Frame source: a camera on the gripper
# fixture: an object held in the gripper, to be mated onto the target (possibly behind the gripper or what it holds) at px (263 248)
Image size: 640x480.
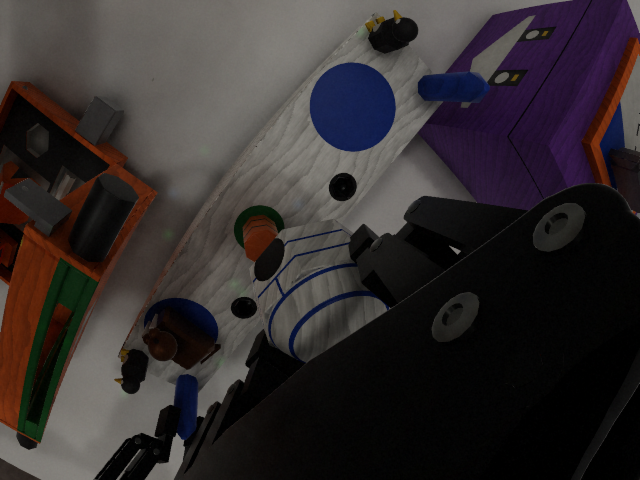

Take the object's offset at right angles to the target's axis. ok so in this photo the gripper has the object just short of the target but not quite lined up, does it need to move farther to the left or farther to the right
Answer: farther to the left
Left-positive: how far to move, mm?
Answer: 13.1 mm
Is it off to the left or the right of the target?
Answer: right
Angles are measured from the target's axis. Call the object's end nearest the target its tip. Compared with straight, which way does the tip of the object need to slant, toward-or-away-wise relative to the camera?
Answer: Away from the camera
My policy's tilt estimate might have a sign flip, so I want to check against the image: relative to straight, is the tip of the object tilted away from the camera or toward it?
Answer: The tip is tilted toward the camera.
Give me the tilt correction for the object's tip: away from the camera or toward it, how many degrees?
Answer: Away from the camera, 13.3°
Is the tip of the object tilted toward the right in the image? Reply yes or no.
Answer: no
